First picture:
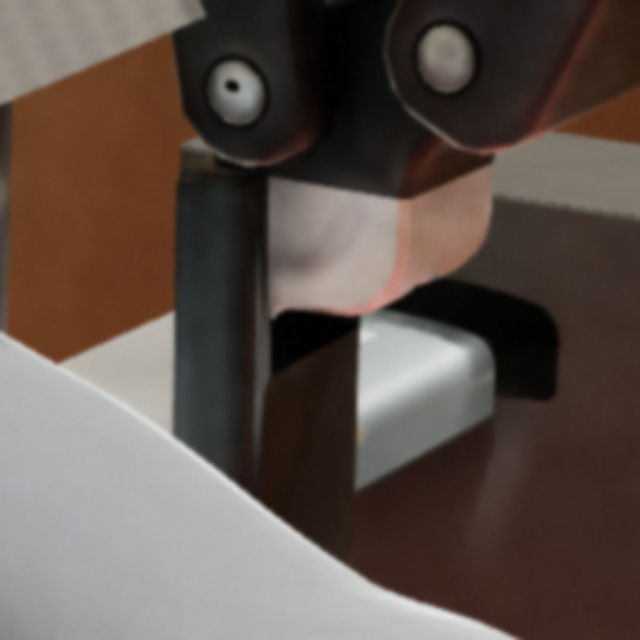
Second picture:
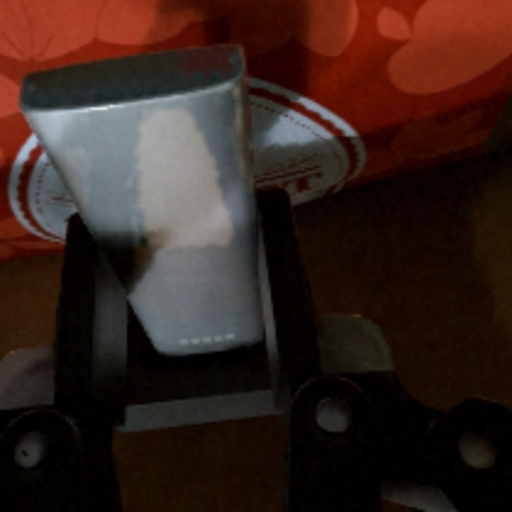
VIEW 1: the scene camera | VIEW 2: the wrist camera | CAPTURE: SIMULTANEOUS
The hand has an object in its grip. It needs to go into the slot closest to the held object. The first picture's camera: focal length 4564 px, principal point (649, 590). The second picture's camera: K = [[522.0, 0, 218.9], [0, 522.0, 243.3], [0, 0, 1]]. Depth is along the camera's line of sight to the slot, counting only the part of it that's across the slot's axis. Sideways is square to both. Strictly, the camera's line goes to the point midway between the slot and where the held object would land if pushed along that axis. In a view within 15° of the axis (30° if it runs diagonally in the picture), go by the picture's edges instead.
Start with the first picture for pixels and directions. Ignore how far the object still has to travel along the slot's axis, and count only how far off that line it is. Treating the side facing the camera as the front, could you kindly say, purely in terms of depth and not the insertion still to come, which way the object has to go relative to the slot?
Toward the front
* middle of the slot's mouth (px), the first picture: (402, 327)
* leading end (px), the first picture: (348, 352)
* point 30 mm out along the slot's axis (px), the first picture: (251, 410)
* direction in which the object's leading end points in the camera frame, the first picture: [0.40, -0.28, 0.87]
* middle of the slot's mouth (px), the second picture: (194, 349)
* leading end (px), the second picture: (209, 335)
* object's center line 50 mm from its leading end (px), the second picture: (181, 241)
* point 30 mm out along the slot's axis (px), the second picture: (175, 302)
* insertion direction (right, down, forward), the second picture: [0.11, 0.53, 0.84]
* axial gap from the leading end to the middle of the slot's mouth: 1.7 mm
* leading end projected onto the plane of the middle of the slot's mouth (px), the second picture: (210, 338)
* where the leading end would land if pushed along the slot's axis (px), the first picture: (356, 347)

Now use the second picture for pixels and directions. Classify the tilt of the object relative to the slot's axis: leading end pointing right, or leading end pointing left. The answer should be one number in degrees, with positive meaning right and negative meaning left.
-0.6

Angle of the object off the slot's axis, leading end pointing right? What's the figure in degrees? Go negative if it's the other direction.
-0.6

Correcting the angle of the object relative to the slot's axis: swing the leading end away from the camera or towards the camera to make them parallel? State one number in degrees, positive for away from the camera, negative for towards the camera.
-0.9
